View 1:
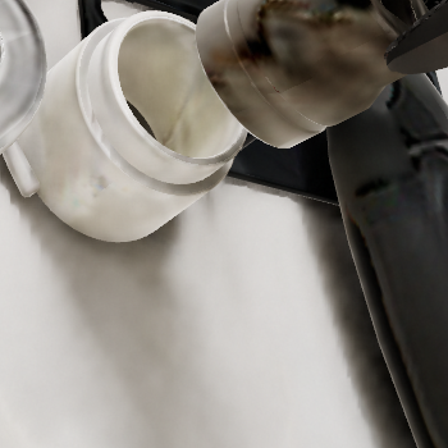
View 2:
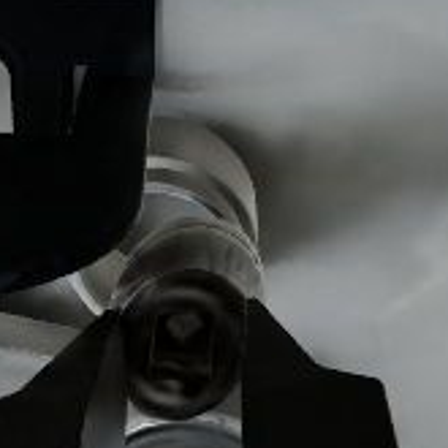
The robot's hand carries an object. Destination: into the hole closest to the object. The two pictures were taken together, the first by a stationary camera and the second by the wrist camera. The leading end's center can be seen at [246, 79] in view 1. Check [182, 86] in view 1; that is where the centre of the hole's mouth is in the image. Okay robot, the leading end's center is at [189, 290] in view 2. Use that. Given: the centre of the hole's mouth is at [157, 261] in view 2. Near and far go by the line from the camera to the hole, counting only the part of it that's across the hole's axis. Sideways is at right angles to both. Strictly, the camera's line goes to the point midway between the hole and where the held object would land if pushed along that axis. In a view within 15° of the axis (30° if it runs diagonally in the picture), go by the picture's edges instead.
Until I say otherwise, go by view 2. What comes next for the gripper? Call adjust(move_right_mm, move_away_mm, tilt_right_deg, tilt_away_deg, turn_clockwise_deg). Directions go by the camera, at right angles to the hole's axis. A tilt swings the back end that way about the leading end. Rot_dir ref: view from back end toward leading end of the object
adjust(-4.5, 2.2, 1, 11, 0)
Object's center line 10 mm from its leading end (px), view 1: [307, 42]
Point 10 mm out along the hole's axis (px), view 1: [227, 47]
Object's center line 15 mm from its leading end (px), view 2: [186, 334]
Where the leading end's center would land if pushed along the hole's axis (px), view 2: [191, 249]
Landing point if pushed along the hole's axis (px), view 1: [198, 119]
